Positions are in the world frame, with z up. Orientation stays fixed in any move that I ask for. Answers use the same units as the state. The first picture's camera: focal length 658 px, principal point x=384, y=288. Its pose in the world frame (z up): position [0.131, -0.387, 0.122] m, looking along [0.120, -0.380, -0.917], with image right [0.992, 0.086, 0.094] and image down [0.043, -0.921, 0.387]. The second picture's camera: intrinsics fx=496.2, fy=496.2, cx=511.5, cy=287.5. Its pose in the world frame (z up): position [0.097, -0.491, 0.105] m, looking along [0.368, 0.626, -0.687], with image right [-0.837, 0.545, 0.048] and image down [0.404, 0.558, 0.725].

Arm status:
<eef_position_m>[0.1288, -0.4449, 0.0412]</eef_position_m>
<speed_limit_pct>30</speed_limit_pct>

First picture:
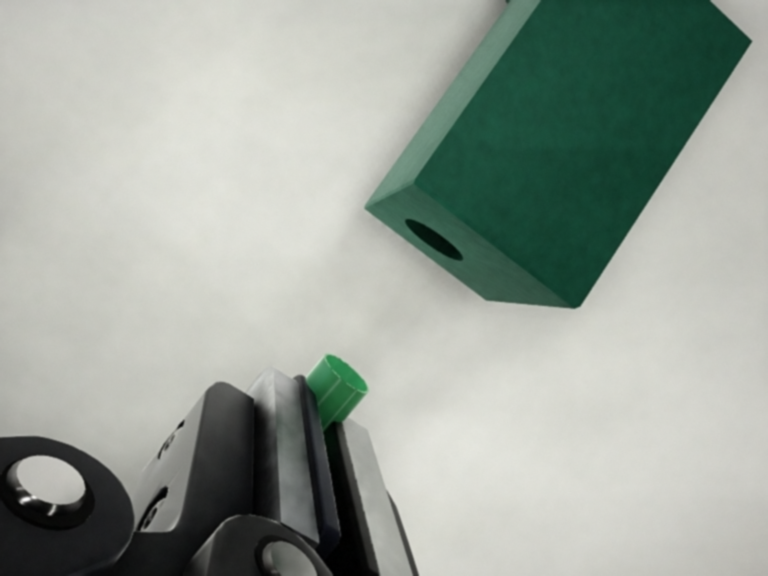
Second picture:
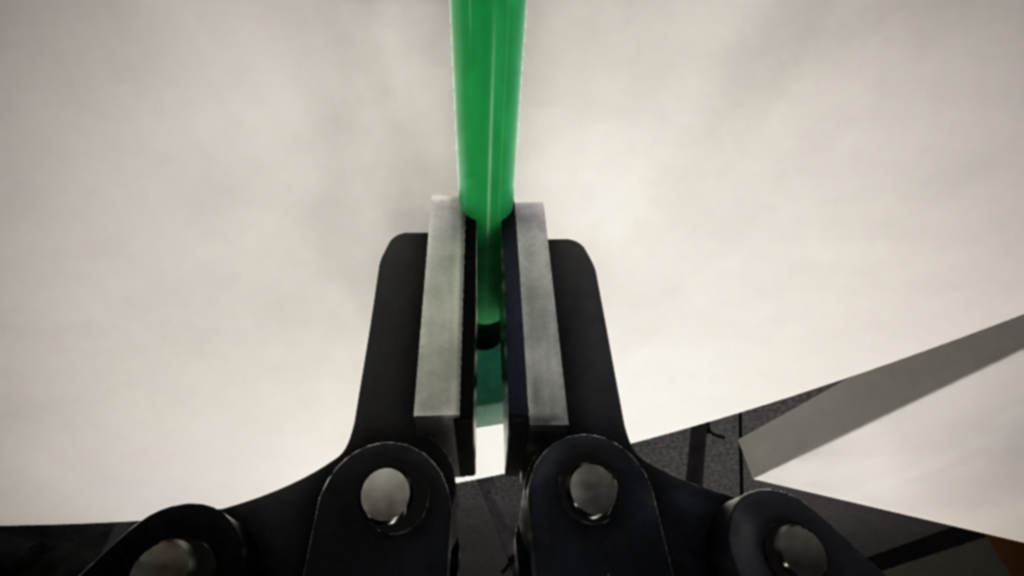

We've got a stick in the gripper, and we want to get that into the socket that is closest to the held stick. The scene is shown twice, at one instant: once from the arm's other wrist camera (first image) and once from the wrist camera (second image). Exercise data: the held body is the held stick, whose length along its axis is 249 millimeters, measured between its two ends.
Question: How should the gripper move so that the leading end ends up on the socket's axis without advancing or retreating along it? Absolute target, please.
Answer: [0.1285, -0.4458, 0.0389]
